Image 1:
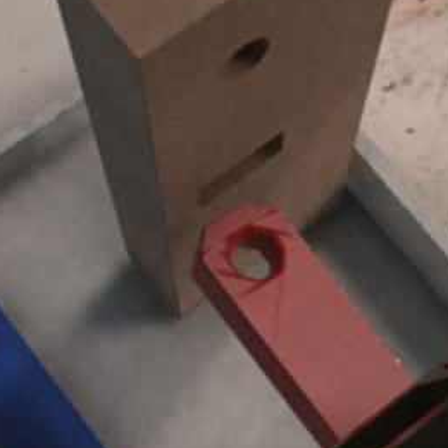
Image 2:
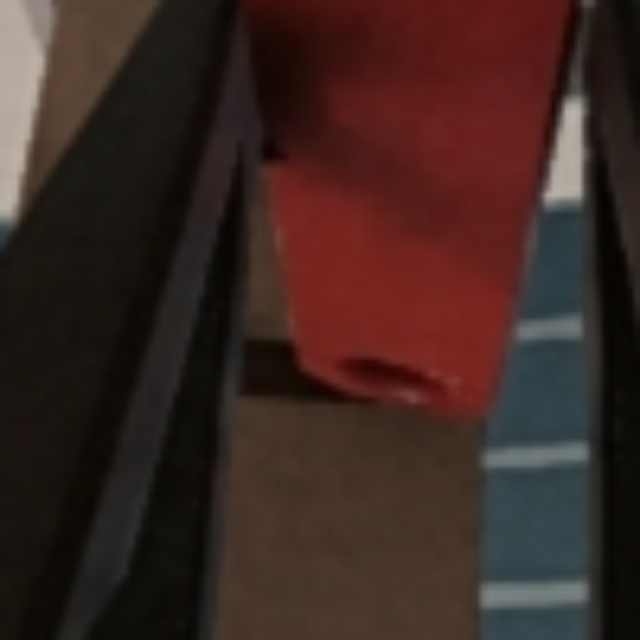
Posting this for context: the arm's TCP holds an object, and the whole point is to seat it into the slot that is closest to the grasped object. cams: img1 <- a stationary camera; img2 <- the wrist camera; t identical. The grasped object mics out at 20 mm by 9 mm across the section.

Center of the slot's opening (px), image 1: (241, 170)
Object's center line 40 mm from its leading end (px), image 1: (345, 385)
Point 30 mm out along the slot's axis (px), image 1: (335, 283)
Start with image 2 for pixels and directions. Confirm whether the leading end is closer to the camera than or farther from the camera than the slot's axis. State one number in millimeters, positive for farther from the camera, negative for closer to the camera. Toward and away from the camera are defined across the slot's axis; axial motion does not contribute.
-5
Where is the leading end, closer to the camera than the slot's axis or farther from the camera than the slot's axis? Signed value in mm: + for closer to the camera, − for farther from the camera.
5
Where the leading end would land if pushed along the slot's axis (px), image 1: (198, 196)
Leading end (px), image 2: (406, 368)
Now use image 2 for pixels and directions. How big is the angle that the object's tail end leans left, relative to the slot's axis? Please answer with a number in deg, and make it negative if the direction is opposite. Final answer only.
-1
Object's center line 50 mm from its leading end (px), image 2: (411, 194)
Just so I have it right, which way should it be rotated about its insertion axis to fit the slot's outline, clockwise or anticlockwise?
Anticlockwise
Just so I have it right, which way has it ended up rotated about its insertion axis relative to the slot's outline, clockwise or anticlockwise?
Clockwise
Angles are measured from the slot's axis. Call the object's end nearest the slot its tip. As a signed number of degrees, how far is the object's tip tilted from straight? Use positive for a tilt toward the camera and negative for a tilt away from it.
+2°
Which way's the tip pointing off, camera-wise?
Toward the camera.
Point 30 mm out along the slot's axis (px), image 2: (287, 278)
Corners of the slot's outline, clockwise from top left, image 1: (197, 191), (284, 129), (282, 150), (198, 209)
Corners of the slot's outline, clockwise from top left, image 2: (213, 309), (409, 319), (406, 405), (203, 394)
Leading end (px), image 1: (219, 223)
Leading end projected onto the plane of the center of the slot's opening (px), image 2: (406, 383)
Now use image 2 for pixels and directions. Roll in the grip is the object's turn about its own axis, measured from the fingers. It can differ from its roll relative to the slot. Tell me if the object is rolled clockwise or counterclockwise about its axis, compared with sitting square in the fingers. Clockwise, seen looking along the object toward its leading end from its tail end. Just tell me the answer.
Clockwise
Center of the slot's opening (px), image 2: (307, 358)
